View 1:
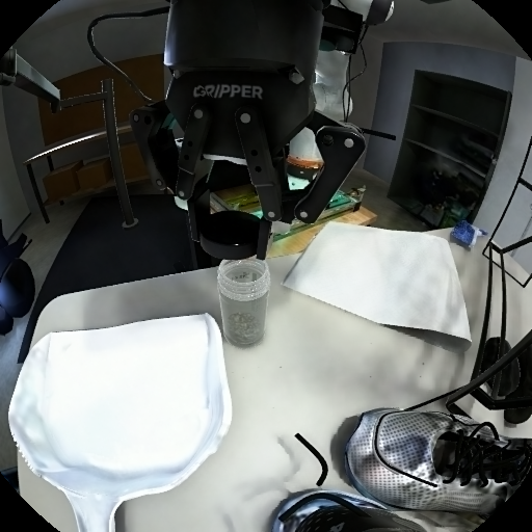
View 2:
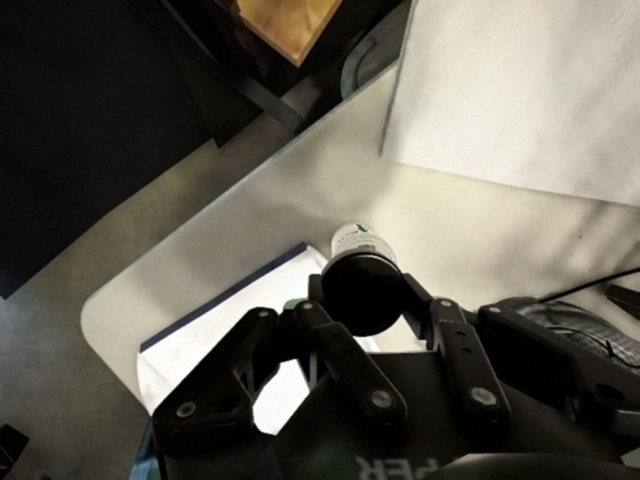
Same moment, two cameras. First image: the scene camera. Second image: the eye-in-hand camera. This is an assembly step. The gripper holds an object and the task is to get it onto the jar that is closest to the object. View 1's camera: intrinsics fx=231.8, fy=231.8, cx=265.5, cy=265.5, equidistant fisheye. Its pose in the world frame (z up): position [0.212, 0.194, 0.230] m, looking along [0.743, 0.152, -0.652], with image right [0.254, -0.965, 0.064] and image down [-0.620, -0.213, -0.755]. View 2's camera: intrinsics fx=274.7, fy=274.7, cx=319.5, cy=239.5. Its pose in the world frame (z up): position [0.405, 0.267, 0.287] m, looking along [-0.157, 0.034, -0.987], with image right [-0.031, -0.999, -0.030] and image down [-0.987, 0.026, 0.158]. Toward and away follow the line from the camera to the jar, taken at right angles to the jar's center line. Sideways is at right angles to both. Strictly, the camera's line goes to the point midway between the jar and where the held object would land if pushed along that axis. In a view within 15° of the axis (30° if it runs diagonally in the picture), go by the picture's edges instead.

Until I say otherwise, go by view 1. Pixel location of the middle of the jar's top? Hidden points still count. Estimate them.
[243, 266]
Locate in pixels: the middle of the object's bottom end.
[232, 239]
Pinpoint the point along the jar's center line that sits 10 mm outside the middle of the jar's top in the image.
[243, 257]
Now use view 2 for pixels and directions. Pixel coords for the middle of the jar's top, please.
[366, 270]
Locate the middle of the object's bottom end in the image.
[359, 288]
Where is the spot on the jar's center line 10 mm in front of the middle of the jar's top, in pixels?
[369, 274]
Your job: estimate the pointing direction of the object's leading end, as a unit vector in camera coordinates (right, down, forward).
[-0.02, -0.16, 0.99]
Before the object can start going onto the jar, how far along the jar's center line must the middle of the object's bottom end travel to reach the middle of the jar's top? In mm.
28.2 mm
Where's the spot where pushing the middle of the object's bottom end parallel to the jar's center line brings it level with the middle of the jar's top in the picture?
[354, 275]
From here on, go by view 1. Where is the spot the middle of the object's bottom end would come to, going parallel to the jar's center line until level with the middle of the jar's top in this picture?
[233, 267]
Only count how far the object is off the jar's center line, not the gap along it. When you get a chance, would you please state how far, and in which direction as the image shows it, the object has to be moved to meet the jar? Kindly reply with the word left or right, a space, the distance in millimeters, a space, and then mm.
right 8.9 mm
